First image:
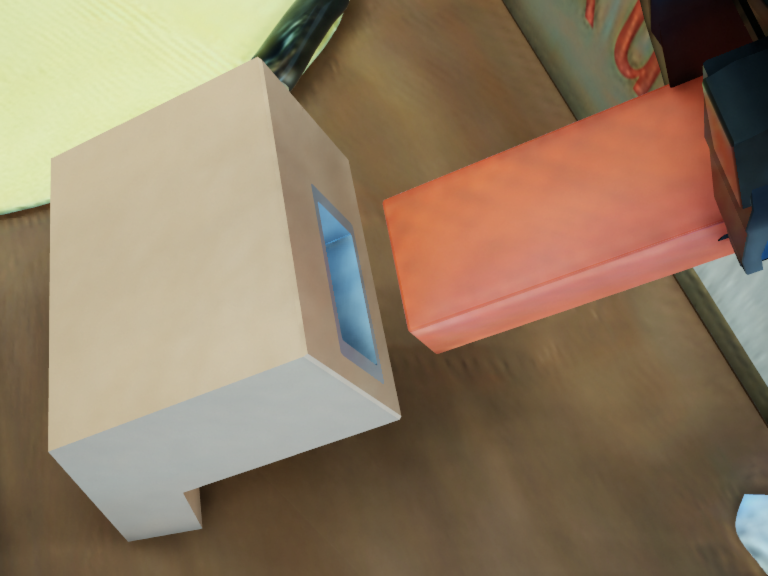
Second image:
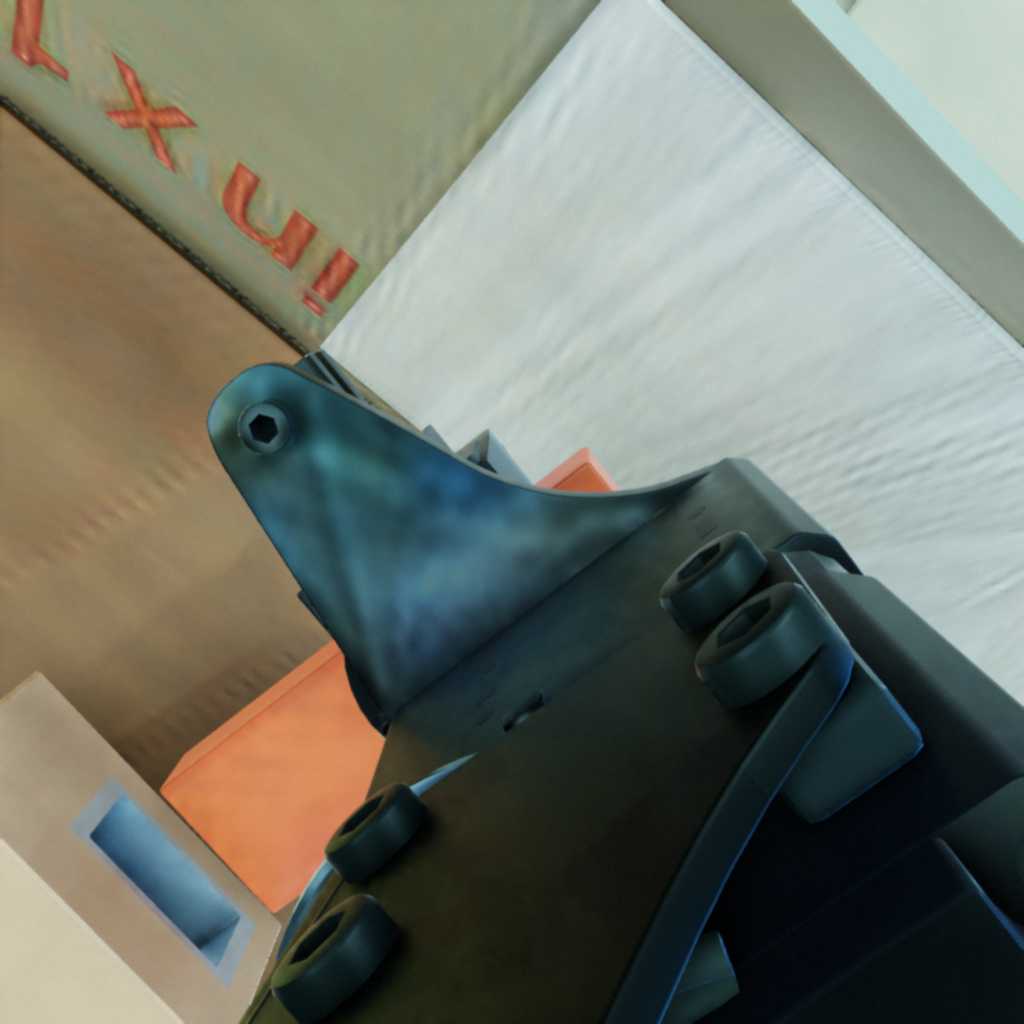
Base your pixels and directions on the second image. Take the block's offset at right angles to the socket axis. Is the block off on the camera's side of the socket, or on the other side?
the other side

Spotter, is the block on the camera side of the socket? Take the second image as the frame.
No

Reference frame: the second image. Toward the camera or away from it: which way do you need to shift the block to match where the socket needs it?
Toward
